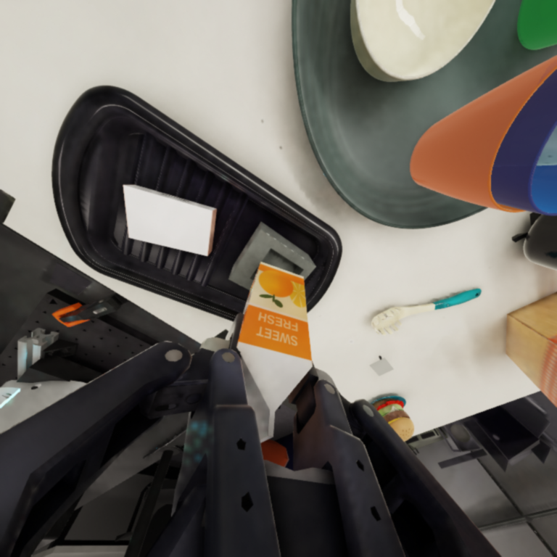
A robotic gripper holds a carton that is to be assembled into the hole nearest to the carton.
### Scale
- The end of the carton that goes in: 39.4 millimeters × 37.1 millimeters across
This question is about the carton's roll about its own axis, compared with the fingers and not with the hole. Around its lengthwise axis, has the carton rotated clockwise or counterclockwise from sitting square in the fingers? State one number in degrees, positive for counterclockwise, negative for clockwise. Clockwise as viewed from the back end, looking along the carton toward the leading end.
+7
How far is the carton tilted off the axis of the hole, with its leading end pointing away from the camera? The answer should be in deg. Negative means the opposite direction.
-8
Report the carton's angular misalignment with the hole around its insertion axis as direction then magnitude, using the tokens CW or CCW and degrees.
CCW 15
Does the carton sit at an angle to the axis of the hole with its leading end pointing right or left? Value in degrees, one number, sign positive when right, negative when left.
+9
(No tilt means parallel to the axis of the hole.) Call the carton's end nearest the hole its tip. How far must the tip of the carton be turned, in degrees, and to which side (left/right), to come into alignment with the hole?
9 degrees, left
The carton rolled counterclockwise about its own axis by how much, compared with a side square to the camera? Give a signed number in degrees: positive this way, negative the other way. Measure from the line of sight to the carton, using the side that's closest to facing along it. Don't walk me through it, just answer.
-15
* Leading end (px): (275, 284)
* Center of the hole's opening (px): (276, 274)
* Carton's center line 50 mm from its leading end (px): (269, 332)
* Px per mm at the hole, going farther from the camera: 0.9
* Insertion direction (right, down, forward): [-0.08, -0.48, 0.87]
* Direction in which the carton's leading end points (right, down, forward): [0.07, -0.61, 0.79]
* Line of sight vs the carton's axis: 40°
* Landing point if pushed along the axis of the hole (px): (274, 274)
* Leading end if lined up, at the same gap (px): (278, 284)
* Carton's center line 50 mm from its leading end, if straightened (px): (280, 324)
